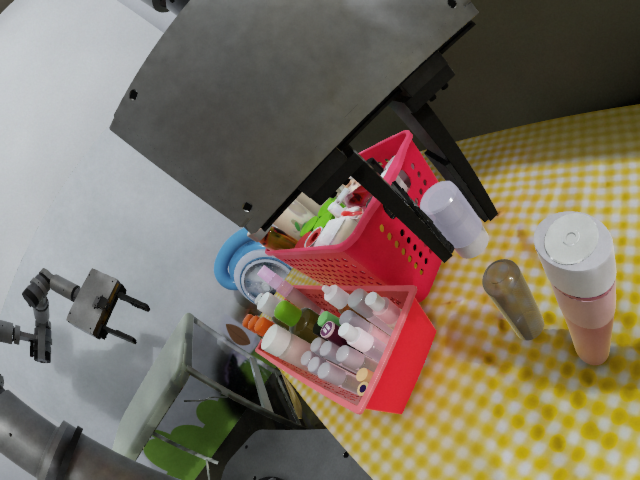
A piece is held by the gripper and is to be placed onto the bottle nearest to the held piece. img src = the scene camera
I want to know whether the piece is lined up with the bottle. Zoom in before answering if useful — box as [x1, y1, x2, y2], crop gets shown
[390, 170, 550, 330]
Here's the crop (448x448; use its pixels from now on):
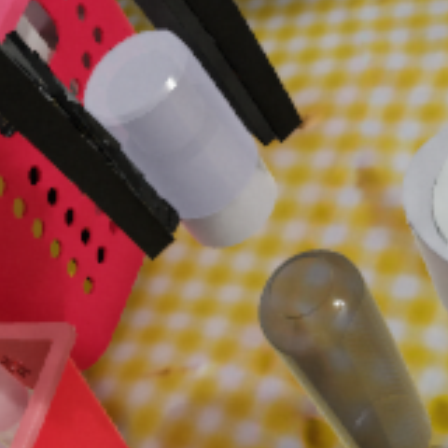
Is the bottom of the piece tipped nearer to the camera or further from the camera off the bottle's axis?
Further
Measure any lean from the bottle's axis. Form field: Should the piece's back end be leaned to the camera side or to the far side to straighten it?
The back end should be leaned 2° to the far side.
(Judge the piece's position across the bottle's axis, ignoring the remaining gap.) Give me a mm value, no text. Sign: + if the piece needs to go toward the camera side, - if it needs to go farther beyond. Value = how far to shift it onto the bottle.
2.3
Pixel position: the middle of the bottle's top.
[299, 284]
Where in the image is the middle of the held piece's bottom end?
[230, 204]
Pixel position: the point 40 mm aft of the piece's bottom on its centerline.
[144, 88]
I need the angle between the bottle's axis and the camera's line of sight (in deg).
40°
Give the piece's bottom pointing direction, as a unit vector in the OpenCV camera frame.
[0.72, 0.57, 0.39]
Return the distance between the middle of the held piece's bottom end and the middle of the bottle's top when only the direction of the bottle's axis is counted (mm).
34.3 mm
